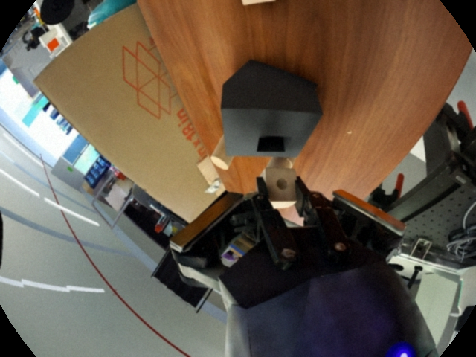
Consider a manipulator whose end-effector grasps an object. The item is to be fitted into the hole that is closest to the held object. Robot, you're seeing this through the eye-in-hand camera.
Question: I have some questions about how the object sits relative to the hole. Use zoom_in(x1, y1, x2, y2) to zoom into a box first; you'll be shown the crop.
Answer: zoom_in(240, 110, 340, 210)
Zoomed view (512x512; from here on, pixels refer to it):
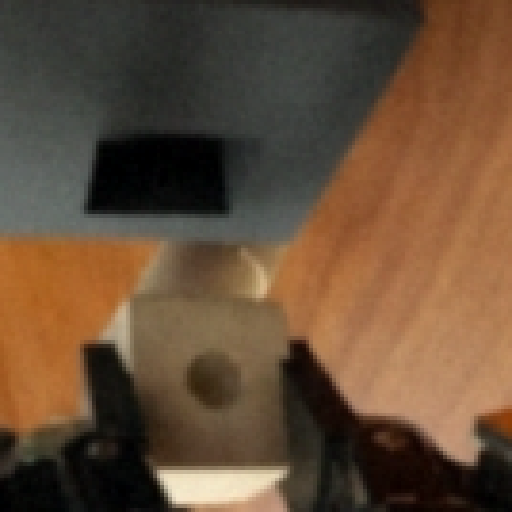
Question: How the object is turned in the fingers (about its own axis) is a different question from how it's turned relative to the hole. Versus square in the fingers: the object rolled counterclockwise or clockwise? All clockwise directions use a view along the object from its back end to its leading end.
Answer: Clockwise
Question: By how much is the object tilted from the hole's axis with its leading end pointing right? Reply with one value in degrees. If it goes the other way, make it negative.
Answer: 0
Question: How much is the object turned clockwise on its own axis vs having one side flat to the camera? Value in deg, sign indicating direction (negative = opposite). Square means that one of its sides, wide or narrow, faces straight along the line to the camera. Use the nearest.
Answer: 19
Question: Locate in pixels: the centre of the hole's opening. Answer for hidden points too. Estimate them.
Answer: (169,177)
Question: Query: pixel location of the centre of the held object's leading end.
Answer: (183,326)
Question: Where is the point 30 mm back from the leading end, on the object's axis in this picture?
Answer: (193,486)
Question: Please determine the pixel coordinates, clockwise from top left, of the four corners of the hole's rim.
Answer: (98,131), (265,138), (228,217), (83,214)
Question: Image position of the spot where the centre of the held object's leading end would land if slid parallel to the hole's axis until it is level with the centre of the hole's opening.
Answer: (171,179)
